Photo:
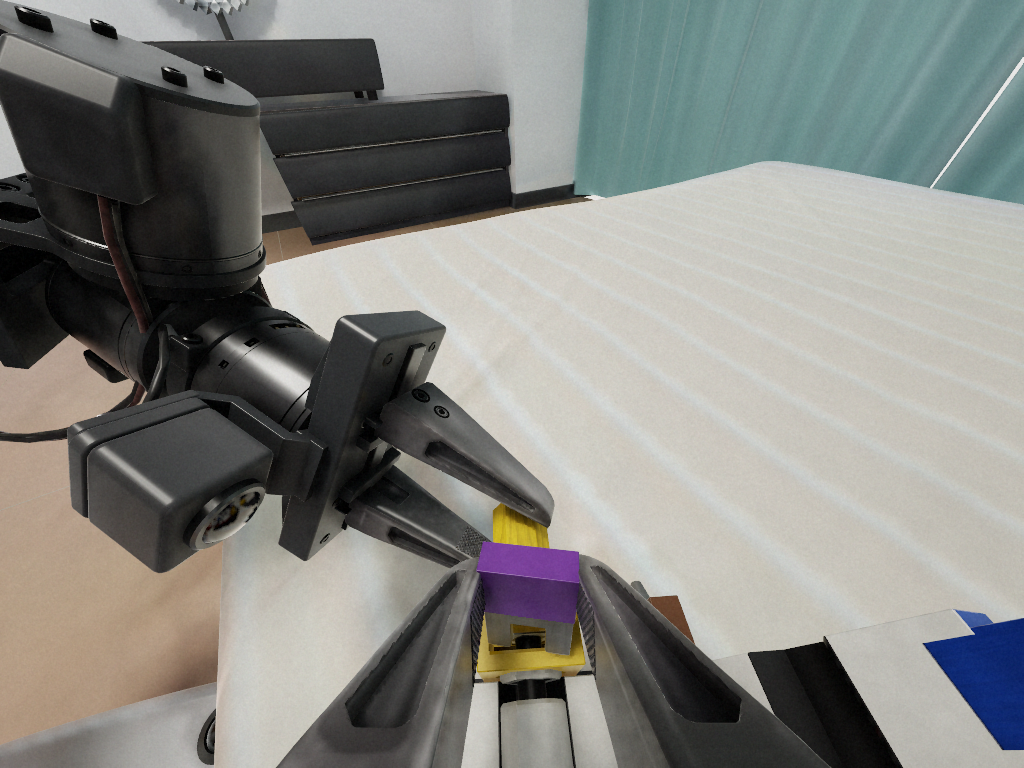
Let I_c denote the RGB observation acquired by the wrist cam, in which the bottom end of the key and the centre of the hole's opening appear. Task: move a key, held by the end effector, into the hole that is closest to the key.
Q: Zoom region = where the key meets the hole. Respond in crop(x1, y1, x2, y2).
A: crop(450, 530, 610, 690)
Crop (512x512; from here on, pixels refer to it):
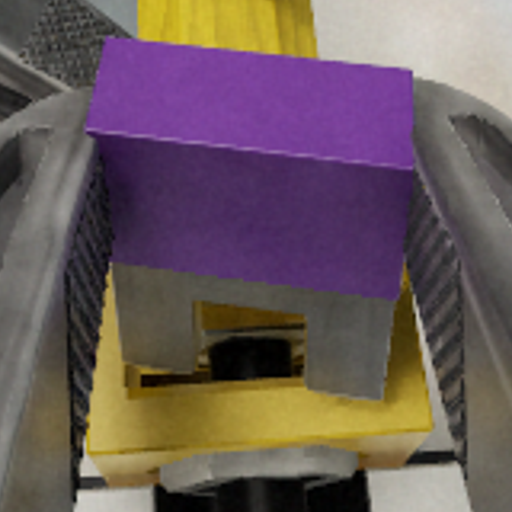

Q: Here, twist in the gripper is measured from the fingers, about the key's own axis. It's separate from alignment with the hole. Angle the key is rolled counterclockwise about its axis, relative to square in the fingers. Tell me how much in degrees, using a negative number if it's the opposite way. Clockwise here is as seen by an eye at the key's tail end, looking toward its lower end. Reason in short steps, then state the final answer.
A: Across its lower end, its midline runs from [134, 356] to [372, 390]
Square in the fingers, that would run from [132, 375] to [371, 370]
So it's rolled about 8° clockwise
=> -8

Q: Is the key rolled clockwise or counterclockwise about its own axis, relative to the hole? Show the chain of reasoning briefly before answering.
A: Across its lower end, its midline runs from [134, 356] to [372, 390]
Matched to the hole, that would run from [132, 381] to [370, 365]
So it's rolled about 10° clockwise
=> clockwise

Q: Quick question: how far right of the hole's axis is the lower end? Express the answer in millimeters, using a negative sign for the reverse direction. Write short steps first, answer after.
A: Lower end at [251, 373], hole at [254, 346]
Gap along the axis ≈ 0.8 mm
Pushed straight in, it lands at [251, 375]
Its miss has a component of 3.4 px left
Scale that way ≈ 10.48 px/mm
Offset = 3.4 / 10.48 = 0.3 mm
=> -0.3

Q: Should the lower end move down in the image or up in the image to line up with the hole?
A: up

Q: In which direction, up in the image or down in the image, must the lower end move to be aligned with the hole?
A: up

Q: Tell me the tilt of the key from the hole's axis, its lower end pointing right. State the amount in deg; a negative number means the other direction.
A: 0

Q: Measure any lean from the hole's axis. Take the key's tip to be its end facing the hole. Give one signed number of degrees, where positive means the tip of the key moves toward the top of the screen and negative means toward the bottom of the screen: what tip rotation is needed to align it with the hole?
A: 14
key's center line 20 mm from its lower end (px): [251, 259]
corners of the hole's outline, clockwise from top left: [125, 314], [376, 297], [388, 378], [126, 397]
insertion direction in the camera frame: [0.02, 0.72, 0.69]
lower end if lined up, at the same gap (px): [254, 344]
